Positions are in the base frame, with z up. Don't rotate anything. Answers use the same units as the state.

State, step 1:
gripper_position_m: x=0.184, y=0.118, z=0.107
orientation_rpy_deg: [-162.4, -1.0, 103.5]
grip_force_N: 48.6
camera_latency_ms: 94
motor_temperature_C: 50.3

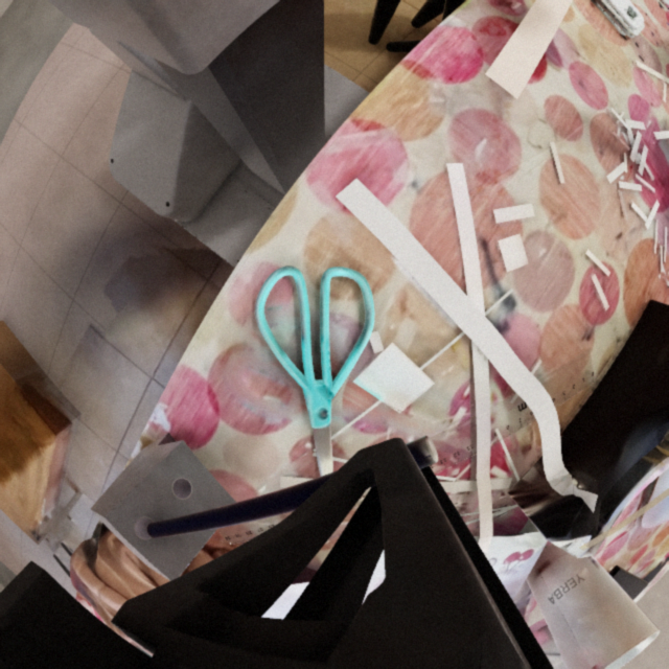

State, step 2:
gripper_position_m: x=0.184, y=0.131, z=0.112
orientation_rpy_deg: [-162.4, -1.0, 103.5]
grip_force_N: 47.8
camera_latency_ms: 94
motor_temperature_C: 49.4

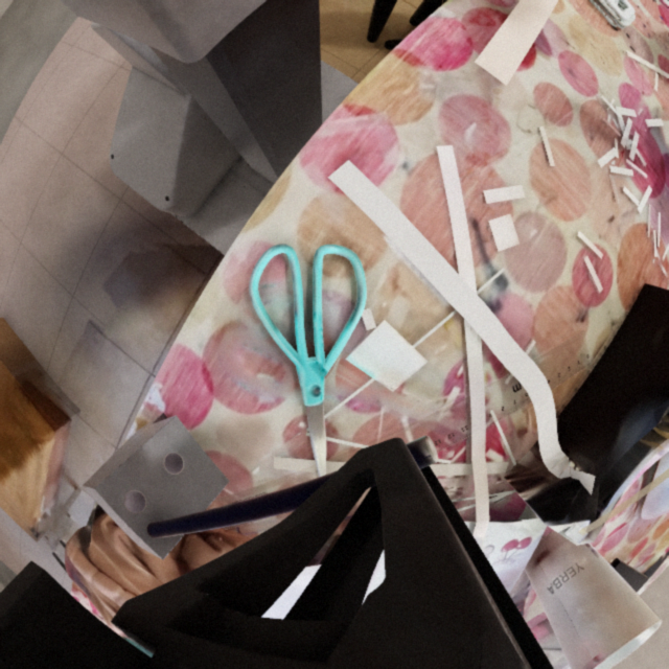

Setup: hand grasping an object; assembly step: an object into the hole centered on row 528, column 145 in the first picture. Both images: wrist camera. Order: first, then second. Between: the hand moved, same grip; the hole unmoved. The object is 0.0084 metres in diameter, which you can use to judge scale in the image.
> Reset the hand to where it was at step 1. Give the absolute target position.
x=0.184, y=0.118, z=0.107
